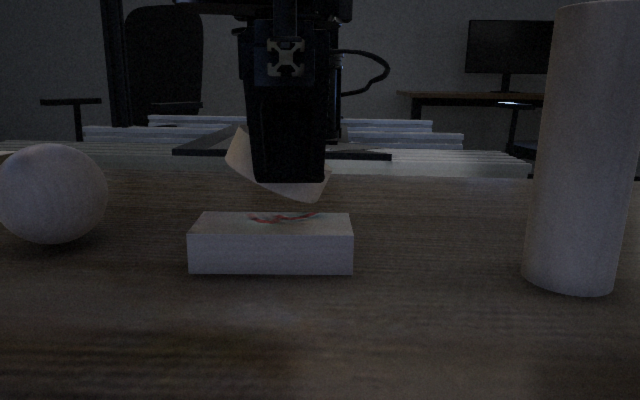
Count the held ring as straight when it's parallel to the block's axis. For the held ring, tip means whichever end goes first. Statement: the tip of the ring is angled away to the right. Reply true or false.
false

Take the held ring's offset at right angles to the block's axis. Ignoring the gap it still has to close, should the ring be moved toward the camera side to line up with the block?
Yes

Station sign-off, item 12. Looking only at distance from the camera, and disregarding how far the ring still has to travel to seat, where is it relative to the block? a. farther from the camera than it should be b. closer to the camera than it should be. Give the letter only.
a

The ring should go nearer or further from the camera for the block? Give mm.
Nearer, 16 mm.
